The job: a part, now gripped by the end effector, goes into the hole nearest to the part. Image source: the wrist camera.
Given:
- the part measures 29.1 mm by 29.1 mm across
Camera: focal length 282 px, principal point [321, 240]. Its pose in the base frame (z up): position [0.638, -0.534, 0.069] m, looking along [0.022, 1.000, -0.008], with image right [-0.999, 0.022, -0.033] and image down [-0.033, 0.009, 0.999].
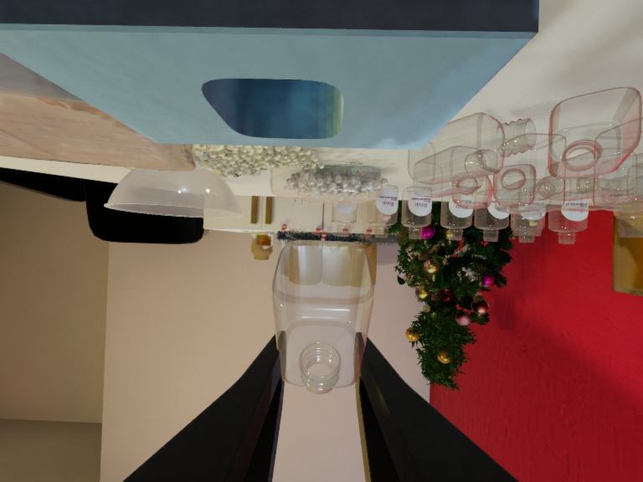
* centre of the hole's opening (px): [280, 115]
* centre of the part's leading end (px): [323, 263]
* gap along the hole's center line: 37.6 mm
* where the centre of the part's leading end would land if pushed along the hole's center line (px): [327, 136]

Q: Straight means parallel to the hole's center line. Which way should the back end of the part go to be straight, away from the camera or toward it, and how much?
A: Toward the camera, 34 degrees.

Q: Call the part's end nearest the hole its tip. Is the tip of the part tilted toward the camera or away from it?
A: toward

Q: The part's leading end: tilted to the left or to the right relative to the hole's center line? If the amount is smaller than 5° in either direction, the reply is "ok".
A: ok

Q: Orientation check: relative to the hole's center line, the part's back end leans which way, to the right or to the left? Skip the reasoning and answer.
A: right

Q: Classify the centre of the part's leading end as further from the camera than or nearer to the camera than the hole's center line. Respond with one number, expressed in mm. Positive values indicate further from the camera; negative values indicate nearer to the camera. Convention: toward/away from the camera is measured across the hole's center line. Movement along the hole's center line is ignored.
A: 11.7

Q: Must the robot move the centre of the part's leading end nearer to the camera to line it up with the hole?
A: yes

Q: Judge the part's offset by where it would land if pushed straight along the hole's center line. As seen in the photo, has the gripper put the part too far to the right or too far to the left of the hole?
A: It has put it too far to the right.

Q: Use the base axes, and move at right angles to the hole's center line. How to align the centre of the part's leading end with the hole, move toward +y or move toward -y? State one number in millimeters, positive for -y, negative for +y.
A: 12.8

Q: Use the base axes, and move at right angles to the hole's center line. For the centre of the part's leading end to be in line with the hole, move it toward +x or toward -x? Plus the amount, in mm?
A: +x, 12.0 mm

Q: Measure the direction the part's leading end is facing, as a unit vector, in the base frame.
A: [-0.01, -0.56, -0.83]

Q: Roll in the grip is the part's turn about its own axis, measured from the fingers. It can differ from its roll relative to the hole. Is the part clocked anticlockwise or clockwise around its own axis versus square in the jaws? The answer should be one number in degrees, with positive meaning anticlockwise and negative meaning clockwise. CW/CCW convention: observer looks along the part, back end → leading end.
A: 1

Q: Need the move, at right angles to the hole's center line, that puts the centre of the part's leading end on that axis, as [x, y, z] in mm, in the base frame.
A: [12.0, -12.8, 0.0]
